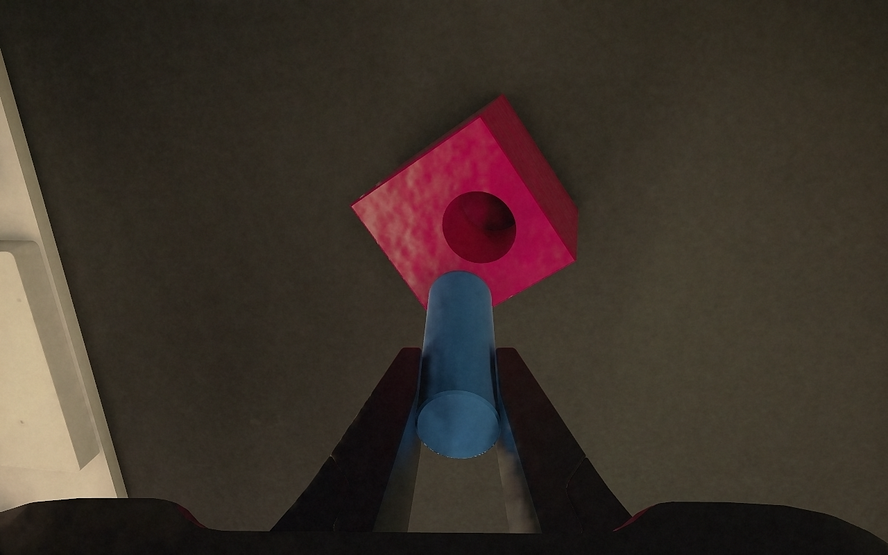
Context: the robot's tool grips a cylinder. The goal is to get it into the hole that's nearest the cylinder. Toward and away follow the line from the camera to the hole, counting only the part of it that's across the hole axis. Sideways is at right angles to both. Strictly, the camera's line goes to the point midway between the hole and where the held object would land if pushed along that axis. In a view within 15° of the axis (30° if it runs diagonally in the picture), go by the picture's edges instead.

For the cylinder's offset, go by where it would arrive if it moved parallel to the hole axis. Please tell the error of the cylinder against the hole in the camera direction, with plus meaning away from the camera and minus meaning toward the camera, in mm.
+12 mm

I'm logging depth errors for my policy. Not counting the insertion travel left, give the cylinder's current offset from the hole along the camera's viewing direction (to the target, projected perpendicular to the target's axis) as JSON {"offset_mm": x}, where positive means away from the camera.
{"offset_mm": 12}

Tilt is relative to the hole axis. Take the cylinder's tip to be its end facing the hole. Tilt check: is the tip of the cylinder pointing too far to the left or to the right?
left

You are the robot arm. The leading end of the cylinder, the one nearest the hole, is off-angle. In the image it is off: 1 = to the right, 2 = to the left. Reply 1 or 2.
2
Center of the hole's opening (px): (478, 227)
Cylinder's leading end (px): (460, 297)
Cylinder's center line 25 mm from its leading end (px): (458, 351)
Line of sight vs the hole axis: 19°
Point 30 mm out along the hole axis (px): (459, 265)
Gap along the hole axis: 2.0 cm
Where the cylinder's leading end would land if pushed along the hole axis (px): (472, 270)
